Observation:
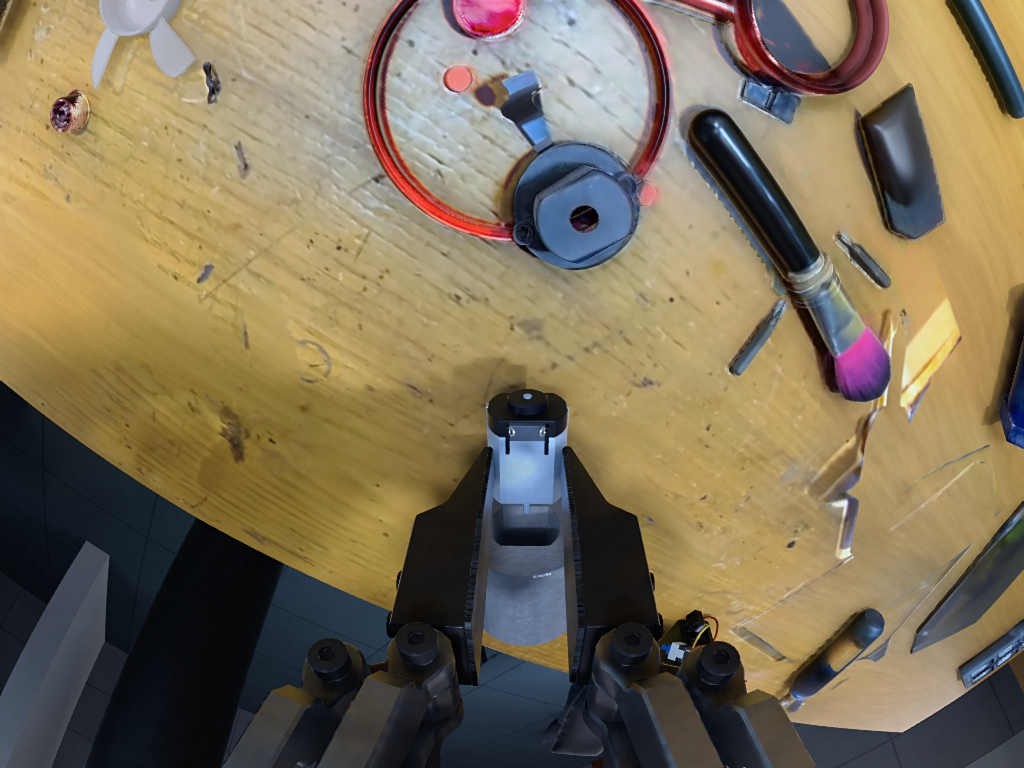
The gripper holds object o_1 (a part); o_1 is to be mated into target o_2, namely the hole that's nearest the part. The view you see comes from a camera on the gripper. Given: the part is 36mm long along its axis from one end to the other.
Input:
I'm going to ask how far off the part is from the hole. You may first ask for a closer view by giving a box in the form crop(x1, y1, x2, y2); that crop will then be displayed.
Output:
crop(410, 380, 710, 680)
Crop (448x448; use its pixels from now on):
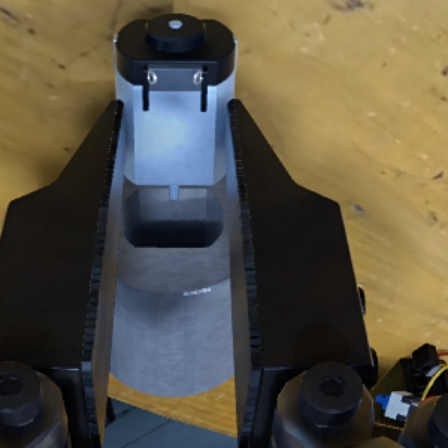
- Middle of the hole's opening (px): (172, 217)
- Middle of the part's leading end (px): (174, 197)
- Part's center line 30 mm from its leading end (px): (175, 56)
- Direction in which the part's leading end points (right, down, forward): [0.01, 0.90, 0.43]

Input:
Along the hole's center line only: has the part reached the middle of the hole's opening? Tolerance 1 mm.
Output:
No
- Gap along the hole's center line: 8.9 mm
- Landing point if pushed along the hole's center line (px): (174, 228)

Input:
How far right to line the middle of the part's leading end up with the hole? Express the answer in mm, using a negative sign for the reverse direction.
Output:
-0.4

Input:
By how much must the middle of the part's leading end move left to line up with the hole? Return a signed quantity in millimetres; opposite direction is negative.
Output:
0.4

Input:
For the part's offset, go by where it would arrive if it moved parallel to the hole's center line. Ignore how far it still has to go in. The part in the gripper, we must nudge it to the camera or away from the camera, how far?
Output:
Away from the camera, 3.1 mm.

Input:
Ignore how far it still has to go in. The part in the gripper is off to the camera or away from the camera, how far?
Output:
To the camera, 3.1 mm.

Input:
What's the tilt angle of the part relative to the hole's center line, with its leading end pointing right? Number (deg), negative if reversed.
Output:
-0.9

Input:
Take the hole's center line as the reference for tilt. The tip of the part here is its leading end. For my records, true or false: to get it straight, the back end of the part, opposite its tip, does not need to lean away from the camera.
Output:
True

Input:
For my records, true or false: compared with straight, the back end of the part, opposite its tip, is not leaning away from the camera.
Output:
False
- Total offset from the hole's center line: 3.1 mm
